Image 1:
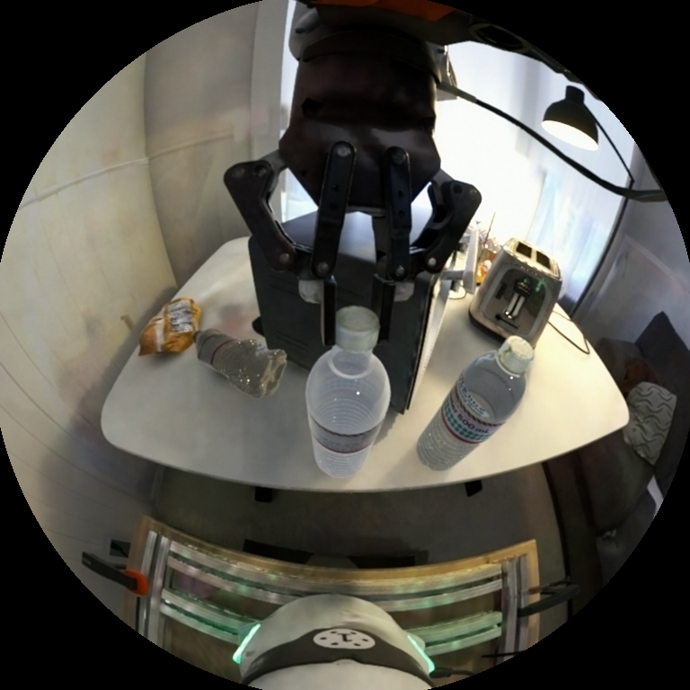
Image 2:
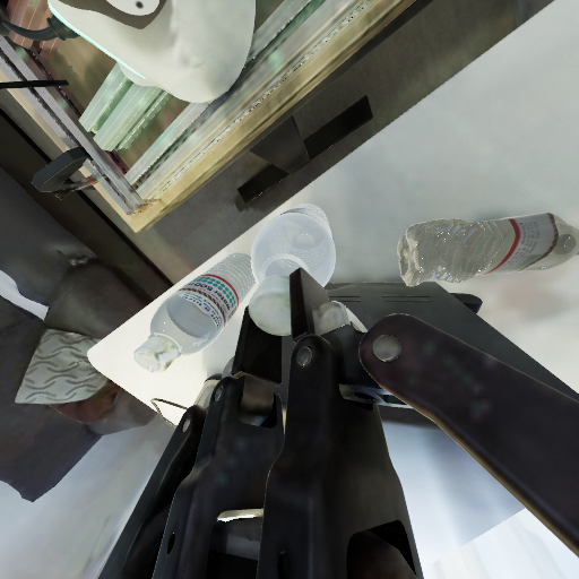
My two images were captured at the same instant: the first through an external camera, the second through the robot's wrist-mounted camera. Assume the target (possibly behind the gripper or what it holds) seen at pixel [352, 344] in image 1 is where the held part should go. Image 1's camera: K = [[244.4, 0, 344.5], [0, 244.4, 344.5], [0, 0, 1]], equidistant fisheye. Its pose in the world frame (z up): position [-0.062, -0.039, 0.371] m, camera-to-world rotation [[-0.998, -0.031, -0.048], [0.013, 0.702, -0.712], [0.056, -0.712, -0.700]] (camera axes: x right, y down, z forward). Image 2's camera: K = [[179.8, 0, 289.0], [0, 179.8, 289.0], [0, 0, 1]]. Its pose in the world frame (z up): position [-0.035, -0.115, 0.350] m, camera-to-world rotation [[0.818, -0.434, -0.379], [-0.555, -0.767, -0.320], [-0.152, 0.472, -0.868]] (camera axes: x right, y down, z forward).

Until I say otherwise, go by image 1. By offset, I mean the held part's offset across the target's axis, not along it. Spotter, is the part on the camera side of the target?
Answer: No
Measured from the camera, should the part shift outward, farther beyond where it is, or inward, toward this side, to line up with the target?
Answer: Inward
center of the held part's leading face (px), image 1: (354, 336)
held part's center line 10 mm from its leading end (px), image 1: (356, 323)
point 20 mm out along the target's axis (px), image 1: (355, 317)
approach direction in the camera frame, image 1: [-0.06, 0.71, 0.70]
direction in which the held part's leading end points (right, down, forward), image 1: [-0.06, 0.72, 0.69]
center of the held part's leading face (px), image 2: (282, 298)
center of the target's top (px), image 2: (280, 289)
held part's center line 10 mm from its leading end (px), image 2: (278, 309)
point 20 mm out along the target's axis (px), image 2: (271, 312)
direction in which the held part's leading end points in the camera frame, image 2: [0.15, -0.48, 0.86]
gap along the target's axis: 2.6 mm
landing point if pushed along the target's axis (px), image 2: (283, 296)
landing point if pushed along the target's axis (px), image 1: (354, 340)
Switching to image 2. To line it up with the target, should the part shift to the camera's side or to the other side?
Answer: the camera's side
